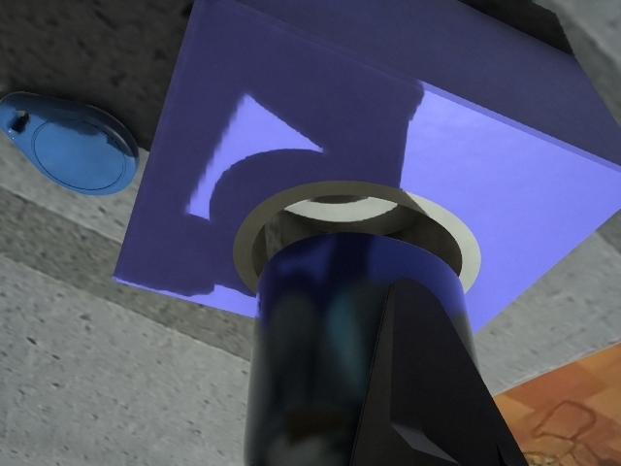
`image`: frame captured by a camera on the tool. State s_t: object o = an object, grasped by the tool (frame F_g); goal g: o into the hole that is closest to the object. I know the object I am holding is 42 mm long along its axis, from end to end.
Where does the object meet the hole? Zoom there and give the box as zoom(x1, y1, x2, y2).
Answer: zoom(180, 116, 530, 466)
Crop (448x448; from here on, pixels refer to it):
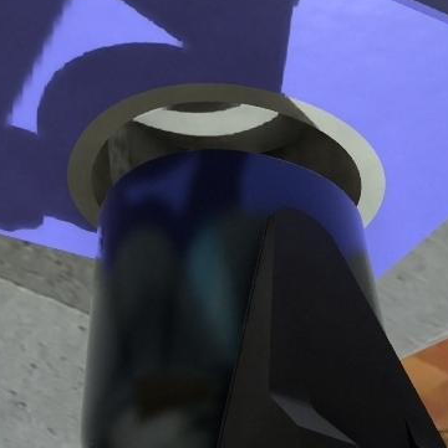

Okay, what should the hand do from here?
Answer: Move the object 1.7 mm further from the camera. Then guide it straight in.

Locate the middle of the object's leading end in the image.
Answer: (231, 231)

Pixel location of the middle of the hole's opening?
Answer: (226, 191)

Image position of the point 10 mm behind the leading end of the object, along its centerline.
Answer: (234, 291)

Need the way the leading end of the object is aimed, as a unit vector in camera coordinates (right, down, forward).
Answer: [0.01, -0.71, 0.71]

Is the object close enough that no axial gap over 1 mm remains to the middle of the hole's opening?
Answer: No

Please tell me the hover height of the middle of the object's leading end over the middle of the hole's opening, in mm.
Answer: 8.8 mm

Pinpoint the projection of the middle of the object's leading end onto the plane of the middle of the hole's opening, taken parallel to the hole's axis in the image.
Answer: (228, 184)

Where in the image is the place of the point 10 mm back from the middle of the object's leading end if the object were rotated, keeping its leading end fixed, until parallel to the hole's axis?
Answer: (234, 292)

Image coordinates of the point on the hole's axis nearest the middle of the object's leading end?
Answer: (229, 238)

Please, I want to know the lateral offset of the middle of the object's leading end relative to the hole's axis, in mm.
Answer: 1.8 mm

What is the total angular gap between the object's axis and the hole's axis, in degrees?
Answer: 1°
